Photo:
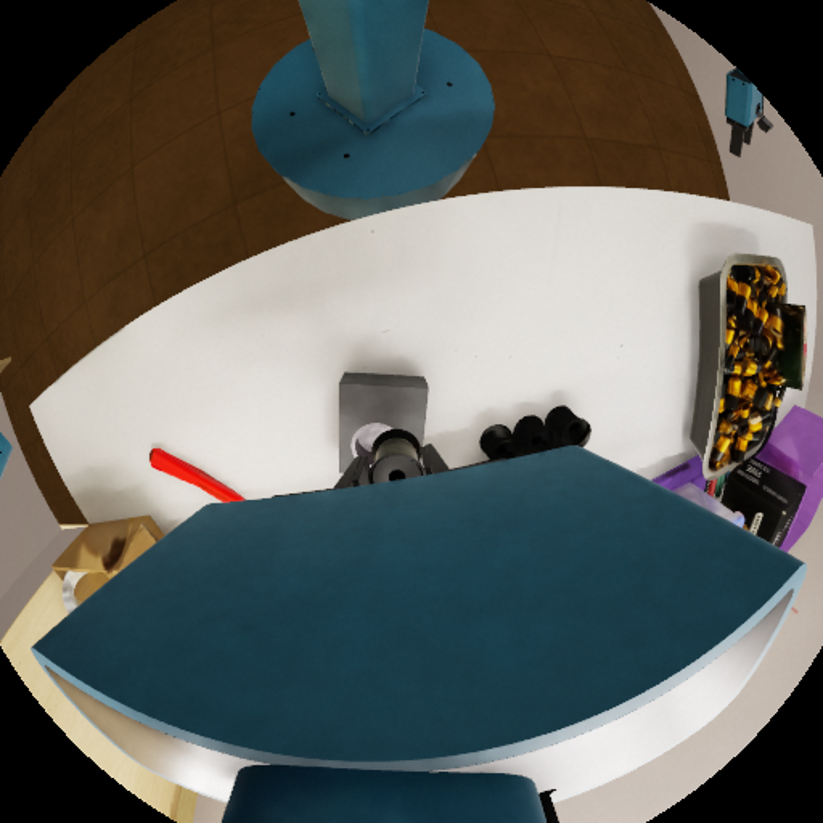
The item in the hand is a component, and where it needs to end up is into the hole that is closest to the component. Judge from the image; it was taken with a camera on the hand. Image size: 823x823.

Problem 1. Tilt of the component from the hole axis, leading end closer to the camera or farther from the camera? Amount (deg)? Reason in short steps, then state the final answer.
If it were straight, the component would be seen about 28° from end-on
It's seen about 26° from end-on
Its tail end leans 28 - 26 = 2° closer to the camera, so its leading end points farther from the camera
Final answer: farther, 2 degrees
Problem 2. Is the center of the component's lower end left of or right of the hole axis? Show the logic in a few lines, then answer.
Leading end at (396, 451), hole at (376, 446)
Gap along the axis ≈ 31.5 mm
Pushed straight in, it lands at (395, 431)
Its miss has a component of 18.6 px right
Scale that way ≈ 1.39 px/mm
Offset = 18.6 / 1.39 = 13.4 mm
Final answer: right
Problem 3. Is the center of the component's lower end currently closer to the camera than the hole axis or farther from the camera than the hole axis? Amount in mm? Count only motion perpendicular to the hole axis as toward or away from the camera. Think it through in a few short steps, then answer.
Leading end at (396, 451), hole at (376, 446)
Gap along the axis ≈ 31.5 mm
Pushed straight in, it lands at (395, 431)
Its miss has a component of 15.7 px closer to the camera
Scale that way ≈ 1.26 px/mm
Offset = 15.7 / 1.26 = 12.5 mm
Final answer: closer, 12.5 mm
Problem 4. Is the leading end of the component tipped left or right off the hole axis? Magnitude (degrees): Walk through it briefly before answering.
Leading end at (396, 451)
30 mm back along its center line: (396, 476)
If it were straight, that would be at (397, 477)
The difference has a component of 0.9 px left
At about 1.84 px/mm, that's 0.9 / 1.84 = 0.5 mm
Its tail end leans asin(0.5 / 30) = 1° that way, so its leading end points right
Final answer: right, 1 degree
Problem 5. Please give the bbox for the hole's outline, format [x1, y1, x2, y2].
[354, 426, 398, 465]
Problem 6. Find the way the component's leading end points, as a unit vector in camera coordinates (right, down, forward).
[-0.05, -0.33, 0.94]
